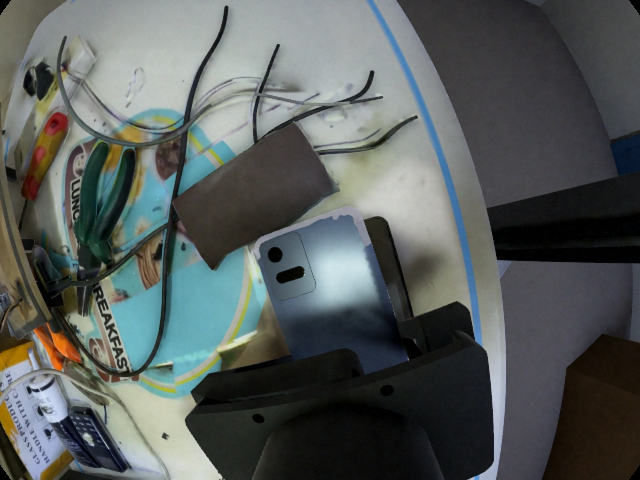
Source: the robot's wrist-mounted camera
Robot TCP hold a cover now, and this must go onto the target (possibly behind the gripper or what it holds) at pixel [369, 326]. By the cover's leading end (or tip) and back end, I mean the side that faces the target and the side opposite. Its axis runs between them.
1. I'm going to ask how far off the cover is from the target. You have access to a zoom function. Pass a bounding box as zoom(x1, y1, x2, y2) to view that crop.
zoom(140, 110, 490, 460)
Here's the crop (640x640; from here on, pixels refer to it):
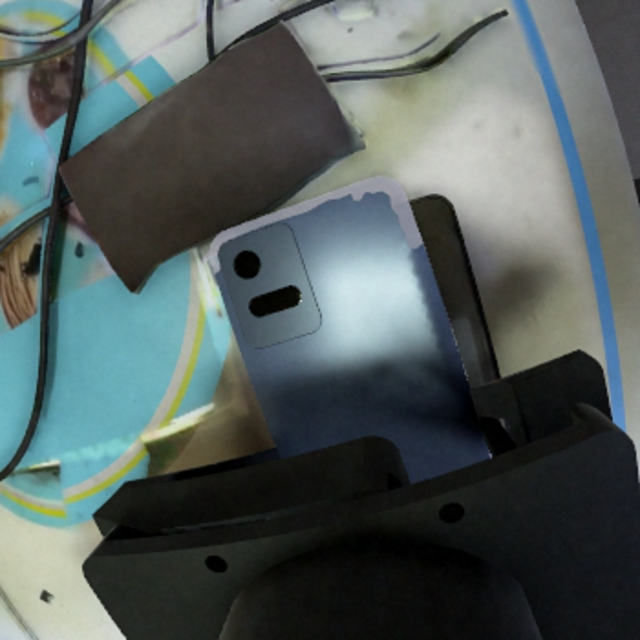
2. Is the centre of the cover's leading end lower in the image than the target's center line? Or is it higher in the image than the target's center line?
higher
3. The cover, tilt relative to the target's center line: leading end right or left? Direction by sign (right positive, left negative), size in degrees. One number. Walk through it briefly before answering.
Leading end at x=373, y=426
10 mm back along its center line: x=372, y=436
If it were straight, that would be at x=378, y=435
The difference has a component of 5.8 px left
At about 3.0 px/mm, that's 5.8 / 3.0 = 1.9 mm
Its back end leans asin(1.9 / 10) = 11° that way, so its leading end points right
So: 11
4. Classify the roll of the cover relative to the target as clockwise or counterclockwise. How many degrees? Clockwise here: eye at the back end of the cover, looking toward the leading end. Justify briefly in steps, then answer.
Across its leading end, its midline runs from x=278, y=451 to x=471, y=393
Matched to the target, that would run from x=276, y=448 to x=472, y=397
So it's rolled about 2° counterclockwise
So: counterclockwise, 2 degrees
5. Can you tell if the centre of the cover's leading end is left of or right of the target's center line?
left
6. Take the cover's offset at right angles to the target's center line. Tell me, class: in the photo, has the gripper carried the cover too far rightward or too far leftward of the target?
It has carried it too far leftward.
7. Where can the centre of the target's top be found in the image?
x=418, y=396
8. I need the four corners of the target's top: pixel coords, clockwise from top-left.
x=273, y=239, x=450, y=186, x=531, y=512, x=381, y=570
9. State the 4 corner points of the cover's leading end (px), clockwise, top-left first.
x=206, y=247, x=399, y=178, x=519, y=564, x=345, y=610
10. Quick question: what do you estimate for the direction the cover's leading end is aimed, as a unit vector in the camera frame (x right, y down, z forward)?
[0.12, 0.04, 0.99]
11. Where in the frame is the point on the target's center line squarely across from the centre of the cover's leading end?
x=446, y=425
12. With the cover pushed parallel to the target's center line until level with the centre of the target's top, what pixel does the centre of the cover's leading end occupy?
x=358, y=395
